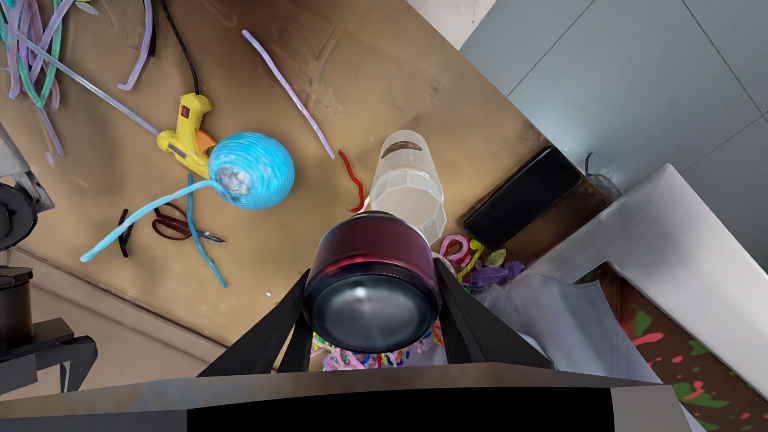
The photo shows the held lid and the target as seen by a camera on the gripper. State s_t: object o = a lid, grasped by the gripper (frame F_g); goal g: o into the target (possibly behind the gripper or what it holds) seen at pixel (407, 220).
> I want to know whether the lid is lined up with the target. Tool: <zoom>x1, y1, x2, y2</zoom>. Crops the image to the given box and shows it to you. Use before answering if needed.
<zoom>200, 100, 450, 350</zoom>
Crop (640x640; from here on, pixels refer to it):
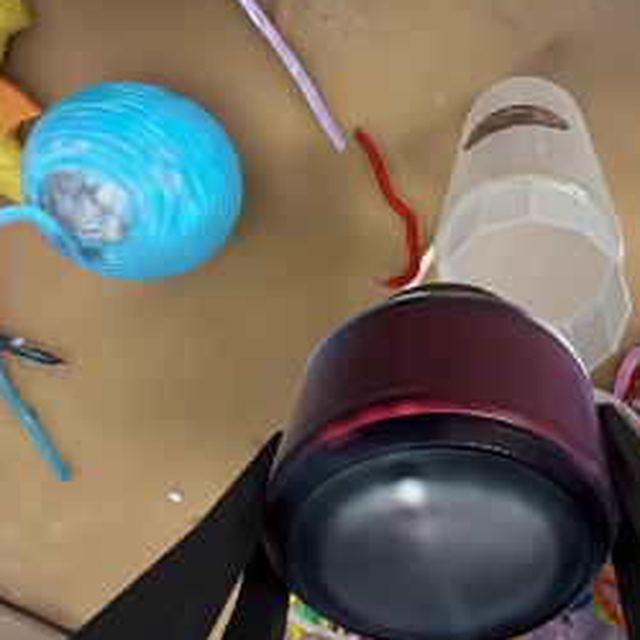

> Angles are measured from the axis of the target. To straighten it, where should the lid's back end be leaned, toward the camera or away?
It should be leaned toward the camera.

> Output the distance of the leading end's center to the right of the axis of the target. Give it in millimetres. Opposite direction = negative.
-23.3

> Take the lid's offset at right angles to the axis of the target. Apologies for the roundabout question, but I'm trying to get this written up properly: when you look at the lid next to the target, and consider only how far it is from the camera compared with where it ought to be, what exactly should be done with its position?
Move it farther from the camera

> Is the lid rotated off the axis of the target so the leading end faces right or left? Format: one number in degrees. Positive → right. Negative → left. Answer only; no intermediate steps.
-4

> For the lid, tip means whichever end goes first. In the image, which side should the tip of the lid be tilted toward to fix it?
Right
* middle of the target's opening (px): (530, 309)
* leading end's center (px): (447, 352)
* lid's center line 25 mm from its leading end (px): (445, 414)
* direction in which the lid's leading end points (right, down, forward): [-0.01, -0.52, 0.86]
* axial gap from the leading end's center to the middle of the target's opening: 32.5 mm
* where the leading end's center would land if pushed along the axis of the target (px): (456, 296)
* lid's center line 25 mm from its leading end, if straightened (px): (438, 410)
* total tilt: 5 degrees
